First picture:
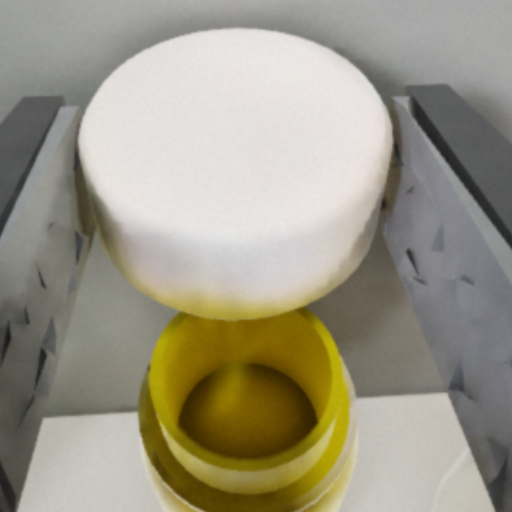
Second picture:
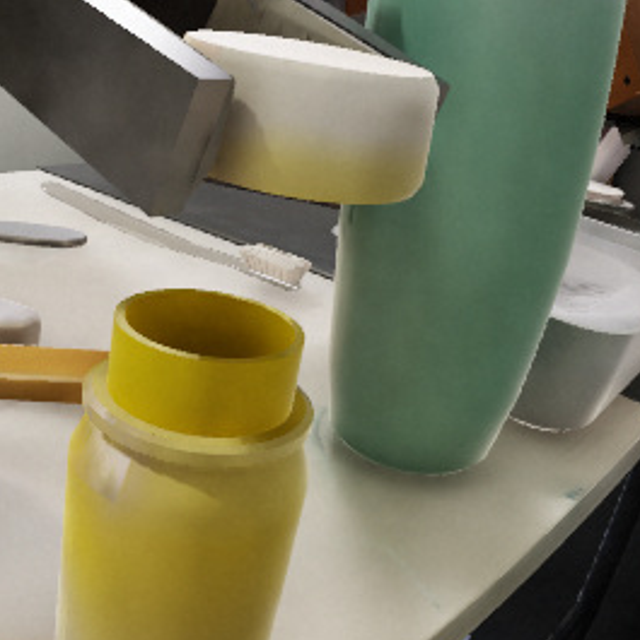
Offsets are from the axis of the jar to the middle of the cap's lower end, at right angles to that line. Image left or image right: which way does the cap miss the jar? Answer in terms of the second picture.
Image right
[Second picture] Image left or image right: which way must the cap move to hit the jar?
Image left
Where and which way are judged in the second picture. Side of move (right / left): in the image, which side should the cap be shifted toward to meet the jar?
Left
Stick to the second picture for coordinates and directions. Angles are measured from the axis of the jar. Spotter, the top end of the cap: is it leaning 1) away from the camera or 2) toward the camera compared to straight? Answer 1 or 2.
2
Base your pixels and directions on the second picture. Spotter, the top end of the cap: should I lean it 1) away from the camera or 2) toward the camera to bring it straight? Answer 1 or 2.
1
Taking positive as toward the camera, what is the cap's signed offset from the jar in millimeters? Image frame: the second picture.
+6.0 mm
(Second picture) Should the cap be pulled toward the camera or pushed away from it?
pushed
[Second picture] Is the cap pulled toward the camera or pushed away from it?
pulled
